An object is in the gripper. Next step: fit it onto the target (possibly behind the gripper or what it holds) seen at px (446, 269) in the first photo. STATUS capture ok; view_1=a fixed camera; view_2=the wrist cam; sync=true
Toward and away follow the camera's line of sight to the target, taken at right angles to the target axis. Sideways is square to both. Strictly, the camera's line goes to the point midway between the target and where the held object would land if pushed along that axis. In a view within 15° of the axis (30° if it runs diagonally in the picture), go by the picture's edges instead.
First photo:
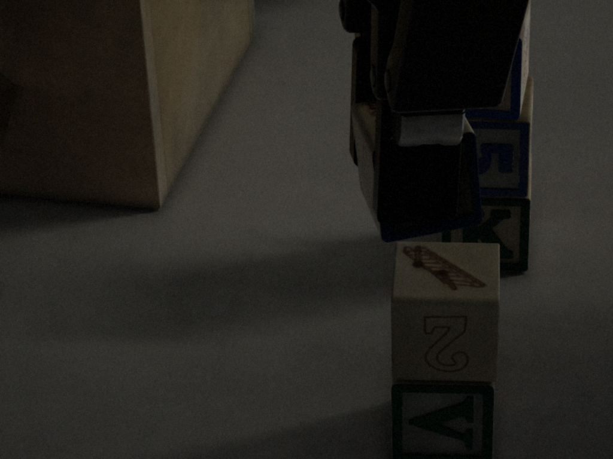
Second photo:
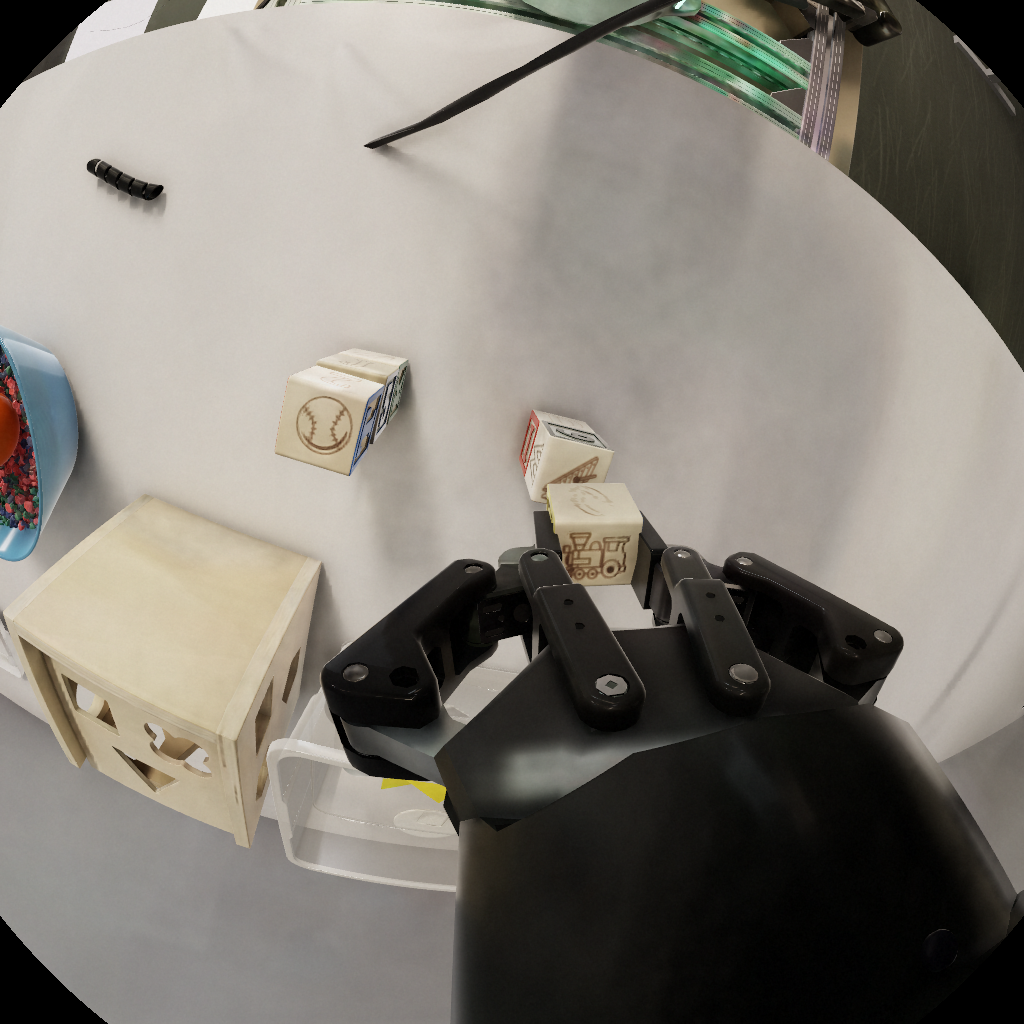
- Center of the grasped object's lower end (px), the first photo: [420, 208]
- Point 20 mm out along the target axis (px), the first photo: [446, 210]
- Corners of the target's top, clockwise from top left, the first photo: [395, 239], [500, 241], [500, 301], [390, 298]
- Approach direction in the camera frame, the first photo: [0.04, 0.83, 0.55]
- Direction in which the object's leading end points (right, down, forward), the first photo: [0.12, 0.86, 0.50]
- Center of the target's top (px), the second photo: [573, 476]
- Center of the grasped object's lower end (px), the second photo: [583, 514]
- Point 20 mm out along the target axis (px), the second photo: [583, 494]
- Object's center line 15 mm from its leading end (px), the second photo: [590, 534]
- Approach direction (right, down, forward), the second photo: [-0.08, -0.42, 0.90]
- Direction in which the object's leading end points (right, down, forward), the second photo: [-0.02, -0.49, 0.87]
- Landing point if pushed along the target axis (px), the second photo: [572, 492]
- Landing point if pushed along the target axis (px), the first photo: [420, 272]

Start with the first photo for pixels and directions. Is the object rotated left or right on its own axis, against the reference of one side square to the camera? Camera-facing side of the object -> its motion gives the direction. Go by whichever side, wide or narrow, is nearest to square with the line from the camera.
Right

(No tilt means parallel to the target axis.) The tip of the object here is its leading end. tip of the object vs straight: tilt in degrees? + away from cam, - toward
-3°

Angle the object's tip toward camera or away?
away

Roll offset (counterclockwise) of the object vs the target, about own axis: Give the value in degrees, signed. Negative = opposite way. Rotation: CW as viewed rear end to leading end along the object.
+15

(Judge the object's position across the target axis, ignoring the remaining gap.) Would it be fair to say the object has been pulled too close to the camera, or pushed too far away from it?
pulled

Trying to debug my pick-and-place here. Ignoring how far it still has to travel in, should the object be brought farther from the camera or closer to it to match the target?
Farther

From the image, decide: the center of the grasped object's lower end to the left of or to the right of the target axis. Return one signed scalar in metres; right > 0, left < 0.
-0.007

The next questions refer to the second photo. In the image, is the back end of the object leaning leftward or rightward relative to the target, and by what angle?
Leftward, 5°

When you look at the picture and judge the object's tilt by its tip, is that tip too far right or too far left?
The tip is too far right.
